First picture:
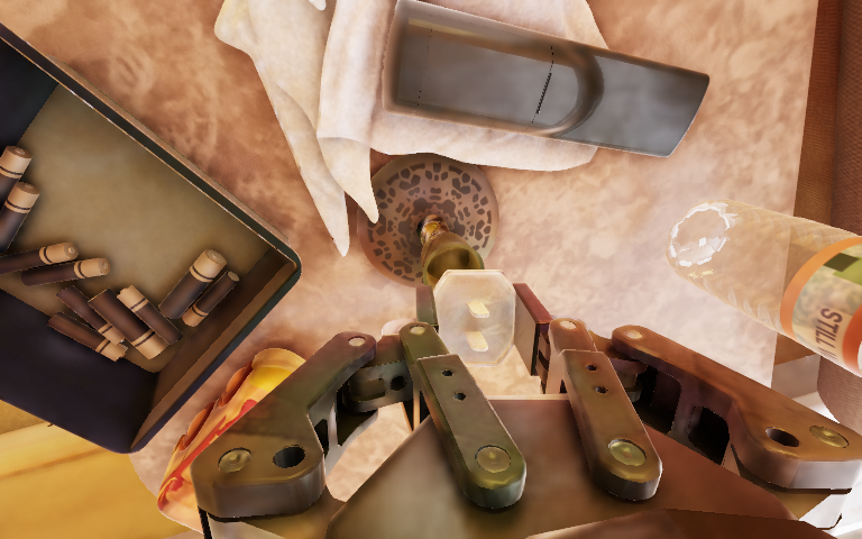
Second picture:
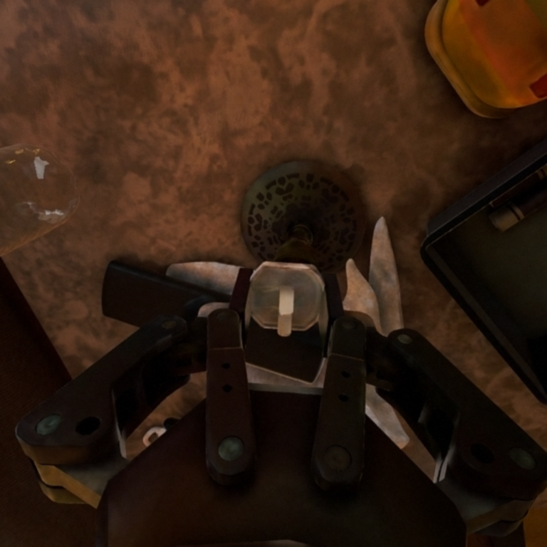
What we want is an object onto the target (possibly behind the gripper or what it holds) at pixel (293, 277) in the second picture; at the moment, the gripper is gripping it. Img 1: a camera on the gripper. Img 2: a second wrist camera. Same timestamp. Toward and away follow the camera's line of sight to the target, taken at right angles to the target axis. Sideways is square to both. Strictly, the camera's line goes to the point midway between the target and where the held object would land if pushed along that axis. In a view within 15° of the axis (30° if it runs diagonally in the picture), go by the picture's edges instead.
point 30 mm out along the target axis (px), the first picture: [468, 302]
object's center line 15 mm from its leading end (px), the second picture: [285, 318]
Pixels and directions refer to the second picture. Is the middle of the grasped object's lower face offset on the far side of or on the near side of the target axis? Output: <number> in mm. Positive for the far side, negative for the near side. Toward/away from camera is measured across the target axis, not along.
-6
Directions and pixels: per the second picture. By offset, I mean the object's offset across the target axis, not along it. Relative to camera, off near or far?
Near
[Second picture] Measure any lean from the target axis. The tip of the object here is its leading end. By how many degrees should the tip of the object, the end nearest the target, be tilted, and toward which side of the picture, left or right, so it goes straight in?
5° to the right
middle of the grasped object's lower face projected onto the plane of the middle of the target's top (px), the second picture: [291, 266]
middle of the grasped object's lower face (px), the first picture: [472, 317]
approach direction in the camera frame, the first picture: [-0.14, -0.37, 0.92]
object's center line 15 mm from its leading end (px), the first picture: [479, 329]
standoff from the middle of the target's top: 31 mm
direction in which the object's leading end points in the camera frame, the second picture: [0.06, -0.63, 0.77]
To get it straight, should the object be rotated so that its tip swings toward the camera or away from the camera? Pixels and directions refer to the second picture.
Away from the camera
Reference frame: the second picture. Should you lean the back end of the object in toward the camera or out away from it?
toward
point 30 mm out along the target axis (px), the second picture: [289, 306]
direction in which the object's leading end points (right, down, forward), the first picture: [-0.07, -0.17, 0.98]
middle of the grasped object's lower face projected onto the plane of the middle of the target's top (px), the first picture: [457, 285]
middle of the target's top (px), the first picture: [454, 273]
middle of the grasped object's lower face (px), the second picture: [286, 295]
